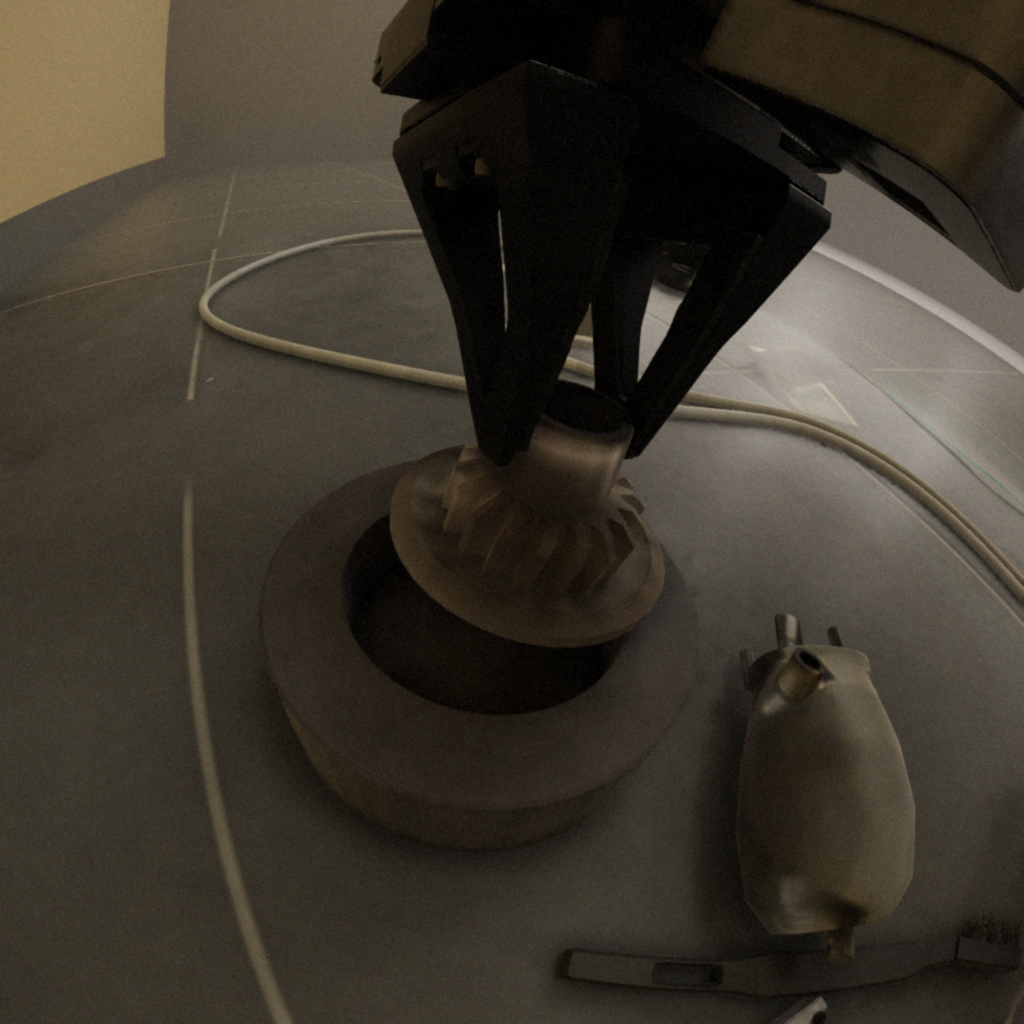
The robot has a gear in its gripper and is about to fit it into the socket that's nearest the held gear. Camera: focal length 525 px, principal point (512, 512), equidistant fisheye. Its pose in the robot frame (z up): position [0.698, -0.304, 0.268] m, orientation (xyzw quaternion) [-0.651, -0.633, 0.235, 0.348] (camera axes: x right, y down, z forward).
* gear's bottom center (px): (527, 538)
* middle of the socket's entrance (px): (485, 586)
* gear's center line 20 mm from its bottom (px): (546, 484)
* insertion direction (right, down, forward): [-0.13, 0.75, 0.65]
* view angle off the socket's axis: 41.2 degrees
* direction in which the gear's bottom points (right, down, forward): [-0.24, 0.75, 0.61]
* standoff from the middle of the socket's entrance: 9.9 mm
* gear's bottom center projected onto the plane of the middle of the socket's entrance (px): (522, 561)
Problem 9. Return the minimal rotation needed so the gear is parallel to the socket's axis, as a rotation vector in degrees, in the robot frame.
[6, 1, 0]
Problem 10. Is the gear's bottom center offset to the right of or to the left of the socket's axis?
right
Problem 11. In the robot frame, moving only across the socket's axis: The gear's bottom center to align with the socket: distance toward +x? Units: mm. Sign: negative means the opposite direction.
10.1
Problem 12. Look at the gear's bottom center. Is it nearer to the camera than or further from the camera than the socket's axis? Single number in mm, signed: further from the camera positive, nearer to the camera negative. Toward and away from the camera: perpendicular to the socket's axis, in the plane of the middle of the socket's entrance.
12.3
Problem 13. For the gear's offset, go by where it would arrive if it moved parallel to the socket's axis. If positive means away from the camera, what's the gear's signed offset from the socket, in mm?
+12.3 mm
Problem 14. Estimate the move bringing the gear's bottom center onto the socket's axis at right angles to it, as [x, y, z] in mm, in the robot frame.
[10.1, -11.7, 0.0]
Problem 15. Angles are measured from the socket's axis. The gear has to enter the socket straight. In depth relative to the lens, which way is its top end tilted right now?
Away from the lens
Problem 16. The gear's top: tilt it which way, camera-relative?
Toward the camera.
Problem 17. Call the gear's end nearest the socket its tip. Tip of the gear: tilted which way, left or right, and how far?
5.7° to the left
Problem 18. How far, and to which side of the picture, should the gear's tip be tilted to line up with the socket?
5.7° to the right
